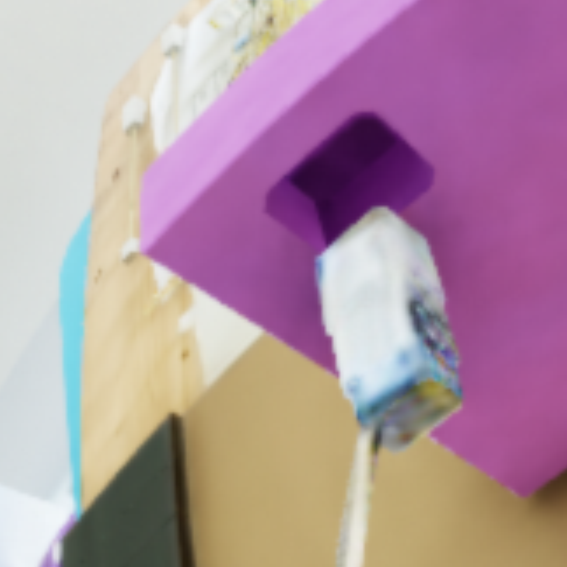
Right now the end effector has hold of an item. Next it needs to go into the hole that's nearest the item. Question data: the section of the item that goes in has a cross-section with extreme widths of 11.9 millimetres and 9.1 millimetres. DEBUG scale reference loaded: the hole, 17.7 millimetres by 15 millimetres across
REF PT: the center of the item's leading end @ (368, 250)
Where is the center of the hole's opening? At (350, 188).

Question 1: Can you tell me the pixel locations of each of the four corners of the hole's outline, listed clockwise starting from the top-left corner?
(254, 204), (365, 103), (444, 177), (337, 266)

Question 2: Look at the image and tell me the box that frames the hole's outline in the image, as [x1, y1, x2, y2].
[254, 103, 444, 266]

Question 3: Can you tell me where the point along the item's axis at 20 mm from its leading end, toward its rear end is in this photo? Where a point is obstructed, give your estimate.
(399, 351)

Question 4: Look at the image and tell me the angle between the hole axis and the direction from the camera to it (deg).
32

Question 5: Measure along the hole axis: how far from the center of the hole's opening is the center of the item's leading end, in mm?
6 mm

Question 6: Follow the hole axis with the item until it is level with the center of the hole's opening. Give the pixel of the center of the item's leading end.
(360, 225)

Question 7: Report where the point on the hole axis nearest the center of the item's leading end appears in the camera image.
(357, 212)

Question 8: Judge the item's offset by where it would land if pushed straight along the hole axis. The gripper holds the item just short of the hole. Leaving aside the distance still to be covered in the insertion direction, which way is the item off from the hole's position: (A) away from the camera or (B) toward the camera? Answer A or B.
A

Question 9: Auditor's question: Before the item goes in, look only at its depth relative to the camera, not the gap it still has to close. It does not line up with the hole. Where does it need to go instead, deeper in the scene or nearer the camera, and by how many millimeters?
Nearer the camera, 6 mm

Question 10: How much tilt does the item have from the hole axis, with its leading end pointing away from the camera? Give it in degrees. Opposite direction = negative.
1

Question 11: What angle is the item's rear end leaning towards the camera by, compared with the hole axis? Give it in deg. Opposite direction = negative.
1

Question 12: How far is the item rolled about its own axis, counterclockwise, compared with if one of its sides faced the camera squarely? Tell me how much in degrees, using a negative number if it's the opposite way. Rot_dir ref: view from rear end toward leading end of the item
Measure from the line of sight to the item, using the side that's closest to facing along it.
30

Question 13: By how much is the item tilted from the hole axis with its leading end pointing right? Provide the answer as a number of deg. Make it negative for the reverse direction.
1

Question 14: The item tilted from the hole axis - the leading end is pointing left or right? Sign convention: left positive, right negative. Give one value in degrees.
-1

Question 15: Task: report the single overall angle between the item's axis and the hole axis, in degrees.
2
